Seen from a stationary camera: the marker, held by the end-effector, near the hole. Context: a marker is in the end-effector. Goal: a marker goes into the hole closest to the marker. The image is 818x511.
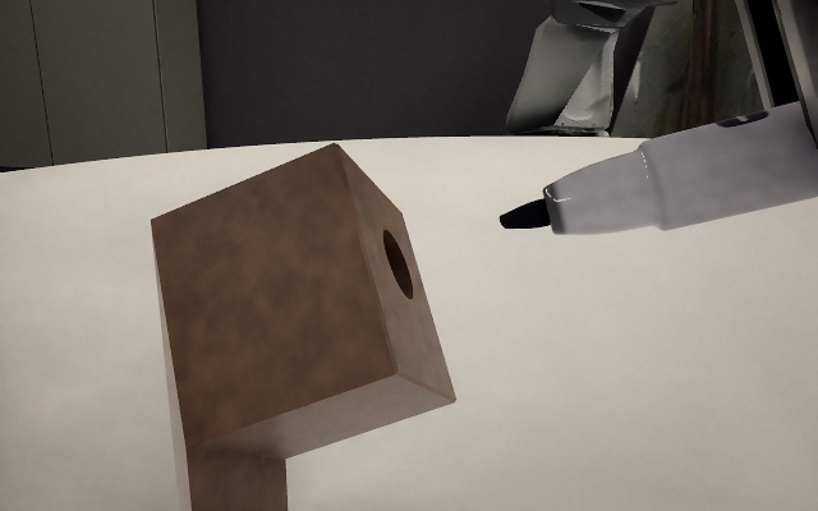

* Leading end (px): (500, 222)
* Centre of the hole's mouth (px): (398, 264)
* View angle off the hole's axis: 78°
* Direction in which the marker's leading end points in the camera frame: [-0.96, 0.23, 0.15]
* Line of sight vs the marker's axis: 88°
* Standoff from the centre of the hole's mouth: 20 mm
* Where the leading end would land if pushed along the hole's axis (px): (397, 261)
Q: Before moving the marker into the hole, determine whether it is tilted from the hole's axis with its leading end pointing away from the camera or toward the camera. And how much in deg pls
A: 3° toward
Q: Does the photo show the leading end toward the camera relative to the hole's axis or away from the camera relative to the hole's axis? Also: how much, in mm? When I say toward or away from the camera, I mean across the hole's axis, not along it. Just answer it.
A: 0 mm
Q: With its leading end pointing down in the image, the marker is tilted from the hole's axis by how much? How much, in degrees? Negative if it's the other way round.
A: -7
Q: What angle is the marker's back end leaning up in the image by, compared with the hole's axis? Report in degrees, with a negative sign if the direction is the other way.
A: -7
